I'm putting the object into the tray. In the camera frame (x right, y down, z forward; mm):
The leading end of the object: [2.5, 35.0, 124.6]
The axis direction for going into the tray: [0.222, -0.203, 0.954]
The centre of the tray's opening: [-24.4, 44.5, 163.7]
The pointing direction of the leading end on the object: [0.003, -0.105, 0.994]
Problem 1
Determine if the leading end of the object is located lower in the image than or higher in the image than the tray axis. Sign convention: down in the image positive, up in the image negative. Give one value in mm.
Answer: -17
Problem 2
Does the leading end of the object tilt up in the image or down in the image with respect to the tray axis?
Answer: down
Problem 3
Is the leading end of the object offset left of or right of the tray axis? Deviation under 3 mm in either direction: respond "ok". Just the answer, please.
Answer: right
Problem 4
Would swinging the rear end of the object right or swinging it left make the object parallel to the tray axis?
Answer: left
